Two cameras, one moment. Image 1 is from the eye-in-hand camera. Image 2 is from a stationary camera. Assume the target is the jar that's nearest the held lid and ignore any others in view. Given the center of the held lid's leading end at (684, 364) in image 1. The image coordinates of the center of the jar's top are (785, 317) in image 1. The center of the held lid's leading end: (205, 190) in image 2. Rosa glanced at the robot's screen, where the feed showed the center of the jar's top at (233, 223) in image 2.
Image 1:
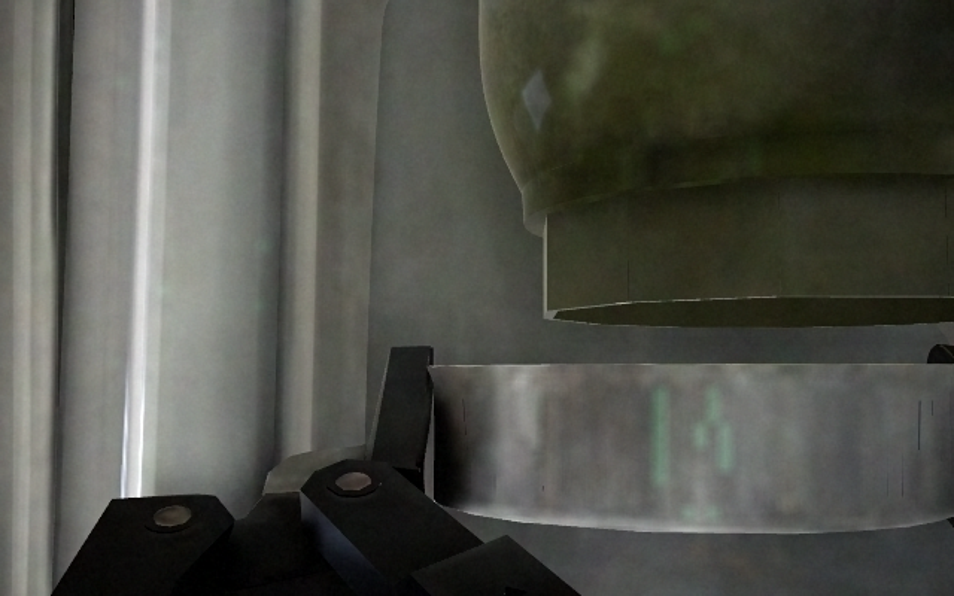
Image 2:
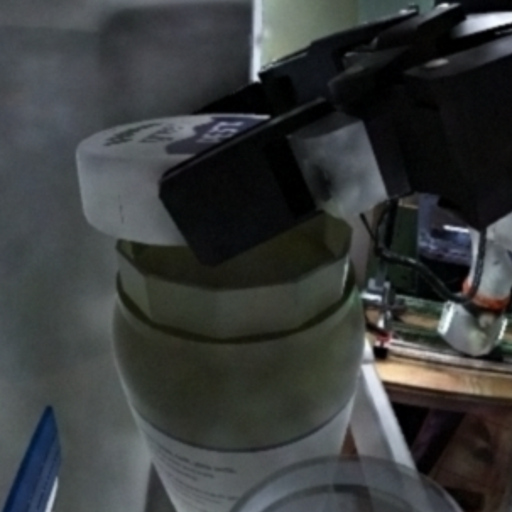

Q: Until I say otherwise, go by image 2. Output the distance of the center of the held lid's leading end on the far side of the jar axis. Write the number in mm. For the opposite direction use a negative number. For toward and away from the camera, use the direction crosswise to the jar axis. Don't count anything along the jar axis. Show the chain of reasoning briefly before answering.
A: Image 2: leading end at (205, 190), jar at (233, 223)
Image 1: leading end at (684, 364), jar at (785, 317)
Let g be the gap along the axis, d the offset away from image 2's camera, and s the offset to the right in image 2
s ≈ -8.0 mm
In image 2 it looks 10.7 mm out along the axis: 0.92 g + 0.4 d + 0.02 s = 10.7
In image 1 it looks -14.1 mm across the axis (right is positive): -0.94 d + 0.33 s = -14.1
Solving: g = 6.5 mm, d = 12.2 mm
So: 12.2
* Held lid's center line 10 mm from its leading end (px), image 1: (685, 434)
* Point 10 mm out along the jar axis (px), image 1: (787, 390)
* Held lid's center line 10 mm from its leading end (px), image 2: (203, 158)
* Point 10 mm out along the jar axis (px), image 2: (232, 190)
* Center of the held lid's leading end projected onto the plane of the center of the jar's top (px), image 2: (206, 209)
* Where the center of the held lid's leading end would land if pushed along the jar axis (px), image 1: (684, 319)
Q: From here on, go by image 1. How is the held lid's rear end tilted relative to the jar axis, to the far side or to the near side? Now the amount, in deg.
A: 0°
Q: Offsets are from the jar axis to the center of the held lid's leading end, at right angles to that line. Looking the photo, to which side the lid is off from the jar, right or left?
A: Left
